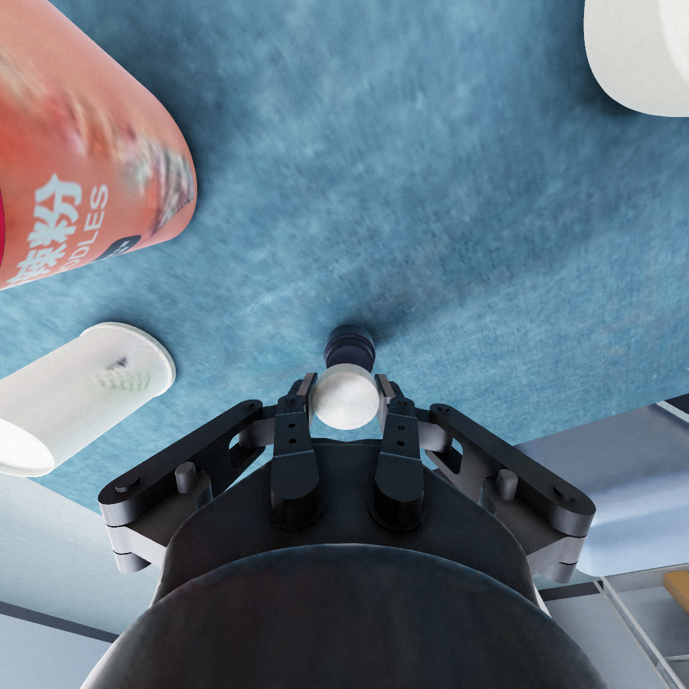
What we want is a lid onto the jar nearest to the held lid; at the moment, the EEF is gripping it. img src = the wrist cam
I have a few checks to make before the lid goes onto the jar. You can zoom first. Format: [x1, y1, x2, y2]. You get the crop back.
[270, 310, 390, 430]
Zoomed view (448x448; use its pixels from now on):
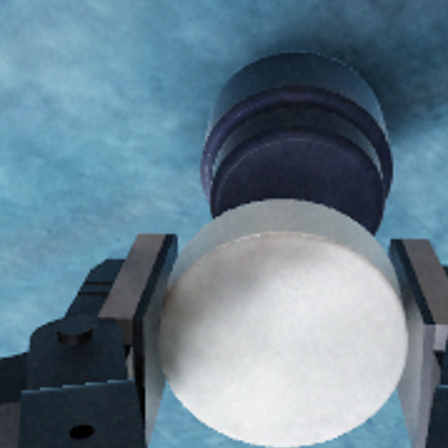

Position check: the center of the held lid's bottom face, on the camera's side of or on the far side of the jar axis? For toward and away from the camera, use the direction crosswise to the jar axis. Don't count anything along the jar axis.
far side

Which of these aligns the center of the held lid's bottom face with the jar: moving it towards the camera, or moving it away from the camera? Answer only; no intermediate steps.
towards

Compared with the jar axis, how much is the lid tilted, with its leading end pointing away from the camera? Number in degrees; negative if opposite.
8
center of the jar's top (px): (297, 209)
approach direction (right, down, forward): [0.01, -0.47, 0.88]
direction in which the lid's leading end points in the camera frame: [0.01, -0.35, 0.94]
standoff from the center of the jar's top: 23 mm
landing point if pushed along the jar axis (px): (283, 225)
